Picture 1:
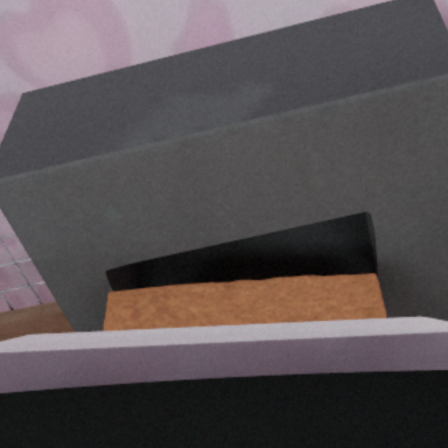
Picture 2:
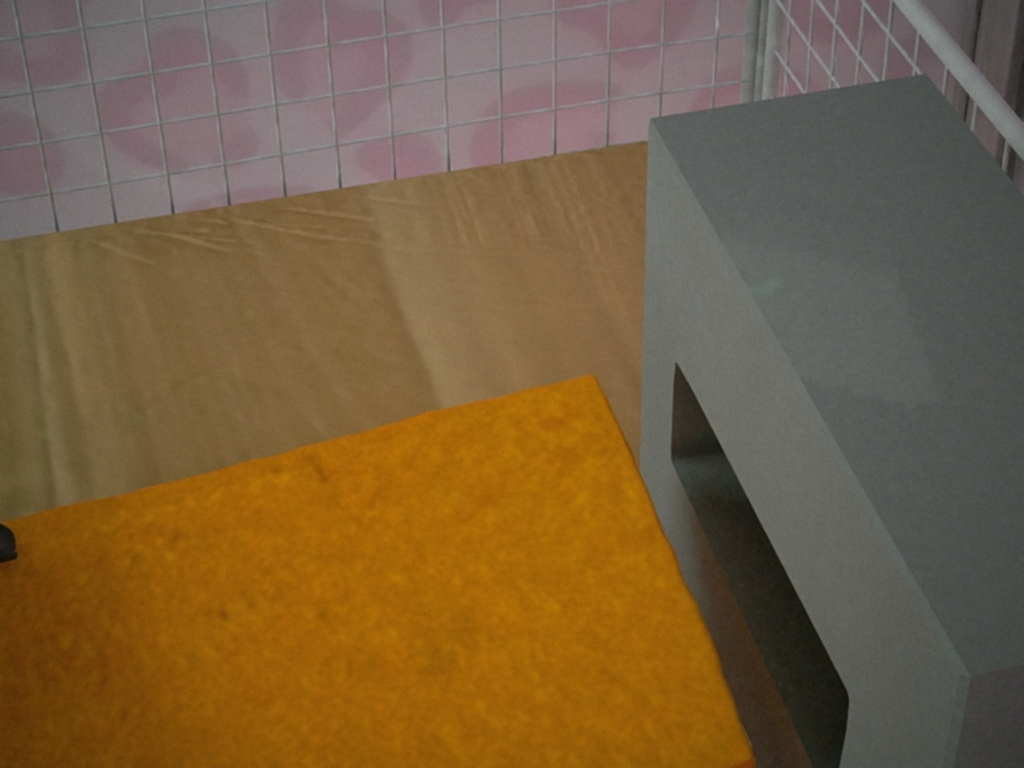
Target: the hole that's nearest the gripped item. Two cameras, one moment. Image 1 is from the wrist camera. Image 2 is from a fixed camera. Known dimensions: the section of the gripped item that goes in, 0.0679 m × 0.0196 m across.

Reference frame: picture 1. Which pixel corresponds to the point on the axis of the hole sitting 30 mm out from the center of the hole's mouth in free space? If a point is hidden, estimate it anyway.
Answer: [244, 356]
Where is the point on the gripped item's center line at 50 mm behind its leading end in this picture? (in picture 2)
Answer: [338, 672]
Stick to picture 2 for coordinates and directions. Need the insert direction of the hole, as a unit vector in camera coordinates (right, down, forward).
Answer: [0.97, -0.18, 0.18]
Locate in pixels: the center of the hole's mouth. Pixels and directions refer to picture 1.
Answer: [244, 274]
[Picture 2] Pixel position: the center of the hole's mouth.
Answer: [749, 568]
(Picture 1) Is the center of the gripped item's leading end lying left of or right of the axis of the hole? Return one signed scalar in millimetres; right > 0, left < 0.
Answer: -0.3
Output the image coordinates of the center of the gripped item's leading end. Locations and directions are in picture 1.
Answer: [243, 300]
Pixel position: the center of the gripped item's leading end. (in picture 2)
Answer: [679, 580]
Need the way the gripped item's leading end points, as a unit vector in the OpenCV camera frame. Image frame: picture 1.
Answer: [-0.05, -0.75, 0.66]
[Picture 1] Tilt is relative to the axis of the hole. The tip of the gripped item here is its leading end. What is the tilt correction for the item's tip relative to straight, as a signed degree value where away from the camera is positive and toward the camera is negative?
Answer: +5°
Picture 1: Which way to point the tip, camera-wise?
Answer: Away from the camera.
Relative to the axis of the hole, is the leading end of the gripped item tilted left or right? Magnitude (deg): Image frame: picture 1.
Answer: left, 2 deg
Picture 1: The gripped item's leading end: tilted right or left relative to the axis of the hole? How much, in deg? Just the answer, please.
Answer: left, 2 deg
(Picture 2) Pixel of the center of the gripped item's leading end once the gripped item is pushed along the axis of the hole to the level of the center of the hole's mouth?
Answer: [749, 566]
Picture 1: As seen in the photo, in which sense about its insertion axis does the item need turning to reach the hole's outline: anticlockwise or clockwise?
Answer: anticlockwise
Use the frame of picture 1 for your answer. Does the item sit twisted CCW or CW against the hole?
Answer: It sits twisted 12° CW.
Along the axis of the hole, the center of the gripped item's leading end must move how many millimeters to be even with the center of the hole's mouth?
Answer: 10.4 mm
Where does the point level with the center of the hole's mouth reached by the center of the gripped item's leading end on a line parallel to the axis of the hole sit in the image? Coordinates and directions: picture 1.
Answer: [243, 274]
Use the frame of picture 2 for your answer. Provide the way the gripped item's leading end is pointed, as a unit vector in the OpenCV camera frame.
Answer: [0.96, -0.24, 0.13]
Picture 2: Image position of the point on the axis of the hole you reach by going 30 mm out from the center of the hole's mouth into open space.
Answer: [547, 609]
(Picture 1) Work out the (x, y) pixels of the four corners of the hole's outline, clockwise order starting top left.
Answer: [100, 267], [370, 211], [383, 279], [132, 328]
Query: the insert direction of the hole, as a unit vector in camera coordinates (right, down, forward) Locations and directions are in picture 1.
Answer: [-0.03, -0.70, 0.72]
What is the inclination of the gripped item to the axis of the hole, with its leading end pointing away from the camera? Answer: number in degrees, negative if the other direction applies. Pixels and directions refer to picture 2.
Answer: -3
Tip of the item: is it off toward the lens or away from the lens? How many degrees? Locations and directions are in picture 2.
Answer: Toward the lens, 3°
